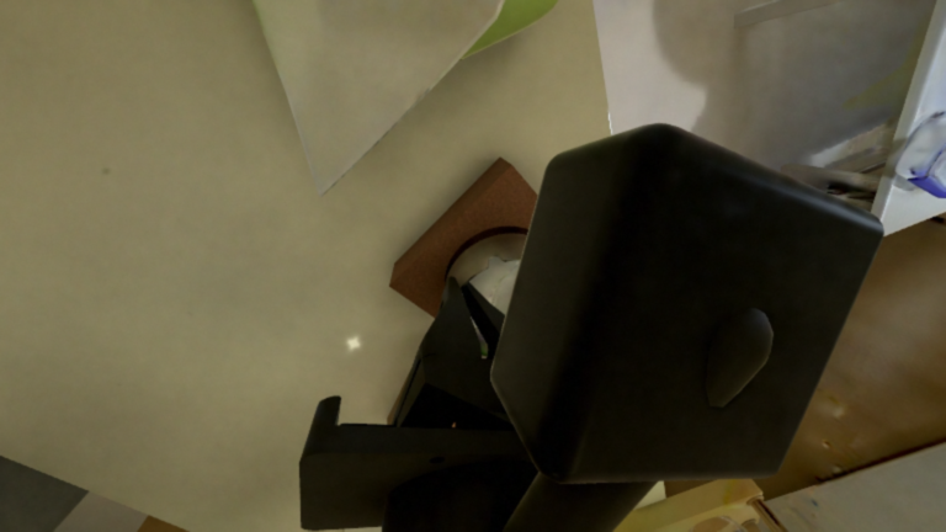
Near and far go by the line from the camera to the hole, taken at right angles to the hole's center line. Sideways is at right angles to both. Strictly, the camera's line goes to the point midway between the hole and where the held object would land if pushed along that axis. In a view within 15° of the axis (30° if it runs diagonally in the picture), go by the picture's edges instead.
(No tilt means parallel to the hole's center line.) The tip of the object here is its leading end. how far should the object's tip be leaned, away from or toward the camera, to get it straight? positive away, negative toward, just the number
+5°
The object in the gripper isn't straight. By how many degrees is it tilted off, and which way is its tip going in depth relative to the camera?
5°, tip toward the camera
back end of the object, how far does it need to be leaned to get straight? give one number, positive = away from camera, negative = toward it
-5°
